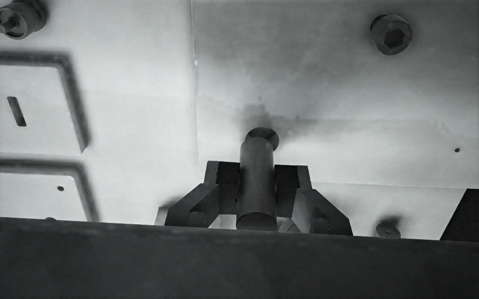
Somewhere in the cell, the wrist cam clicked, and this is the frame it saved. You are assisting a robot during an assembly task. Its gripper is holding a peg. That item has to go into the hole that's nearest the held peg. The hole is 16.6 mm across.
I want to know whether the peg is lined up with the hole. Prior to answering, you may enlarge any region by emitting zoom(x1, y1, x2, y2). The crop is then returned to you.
zoom(200, 110, 360, 270)
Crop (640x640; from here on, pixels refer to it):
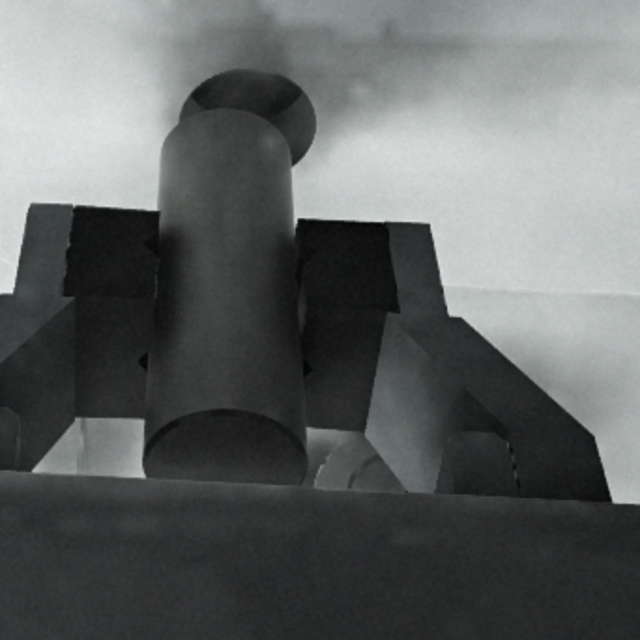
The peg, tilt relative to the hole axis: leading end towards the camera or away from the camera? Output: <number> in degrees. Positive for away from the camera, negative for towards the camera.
-2
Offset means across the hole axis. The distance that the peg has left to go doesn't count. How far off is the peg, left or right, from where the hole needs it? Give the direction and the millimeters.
3 mm left
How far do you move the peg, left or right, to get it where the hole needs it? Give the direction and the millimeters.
3 mm right
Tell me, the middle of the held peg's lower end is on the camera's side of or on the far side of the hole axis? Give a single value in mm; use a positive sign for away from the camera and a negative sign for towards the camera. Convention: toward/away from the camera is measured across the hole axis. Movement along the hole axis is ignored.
3
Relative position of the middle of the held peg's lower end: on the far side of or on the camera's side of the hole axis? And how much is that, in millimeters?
far side, 3 mm
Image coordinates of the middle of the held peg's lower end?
[225, 158]
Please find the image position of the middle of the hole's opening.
[247, 126]
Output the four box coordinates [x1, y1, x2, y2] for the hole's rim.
[179, 69, 315, 181]
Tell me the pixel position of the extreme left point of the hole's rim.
[179, 127]
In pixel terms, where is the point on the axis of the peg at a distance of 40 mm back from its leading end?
[225, 400]
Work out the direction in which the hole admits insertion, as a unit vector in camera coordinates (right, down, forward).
[0.03, -0.59, 0.81]
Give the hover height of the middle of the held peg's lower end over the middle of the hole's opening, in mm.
2 mm
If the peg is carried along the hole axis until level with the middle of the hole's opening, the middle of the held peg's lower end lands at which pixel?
[225, 148]
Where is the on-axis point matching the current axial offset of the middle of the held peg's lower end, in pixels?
[247, 137]
